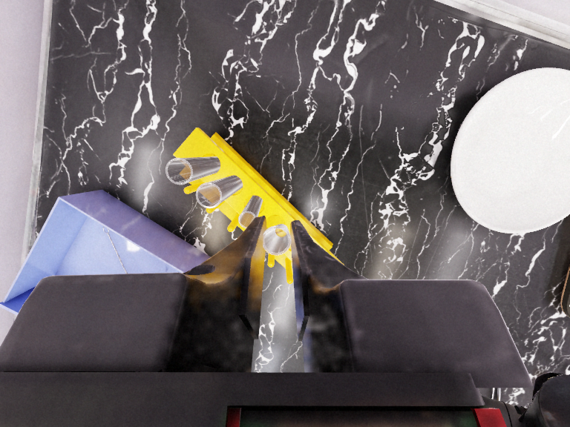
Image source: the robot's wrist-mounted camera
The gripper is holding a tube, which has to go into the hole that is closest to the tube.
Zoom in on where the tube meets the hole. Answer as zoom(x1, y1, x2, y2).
zoom(240, 180, 340, 280)
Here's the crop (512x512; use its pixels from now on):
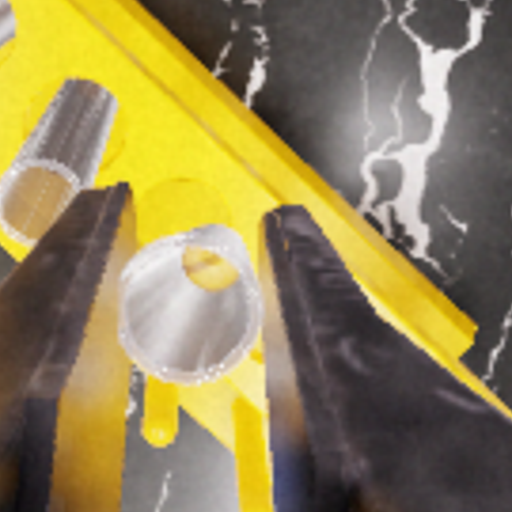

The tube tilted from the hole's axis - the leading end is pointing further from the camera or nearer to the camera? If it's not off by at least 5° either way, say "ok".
further

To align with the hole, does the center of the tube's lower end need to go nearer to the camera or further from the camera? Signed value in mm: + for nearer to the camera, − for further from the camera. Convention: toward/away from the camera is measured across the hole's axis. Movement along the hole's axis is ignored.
5.6

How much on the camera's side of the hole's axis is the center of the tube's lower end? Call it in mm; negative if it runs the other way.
-5.6

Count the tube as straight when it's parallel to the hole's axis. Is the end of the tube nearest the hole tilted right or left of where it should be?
right
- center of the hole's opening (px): [181, 226]
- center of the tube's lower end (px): [213, 258]
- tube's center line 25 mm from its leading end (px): [211, 263]
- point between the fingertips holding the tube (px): [193, 187]
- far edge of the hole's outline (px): [181, 275]
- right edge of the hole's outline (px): [231, 226]
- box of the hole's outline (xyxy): [131, 177, 231, 274]
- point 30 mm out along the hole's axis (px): [179, 265]
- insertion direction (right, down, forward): [-0.03, -0.22, 0.98]
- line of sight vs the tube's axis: 2°
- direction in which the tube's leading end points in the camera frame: [0.00, 0.03, 1.00]

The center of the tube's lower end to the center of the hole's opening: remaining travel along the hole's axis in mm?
Can't tell exactly when looking along the axis: roughly 0 to 25 mm. A look from the side would help.
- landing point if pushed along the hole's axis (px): [213, 251]
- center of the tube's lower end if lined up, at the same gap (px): [181, 233]
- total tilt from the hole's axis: 14°
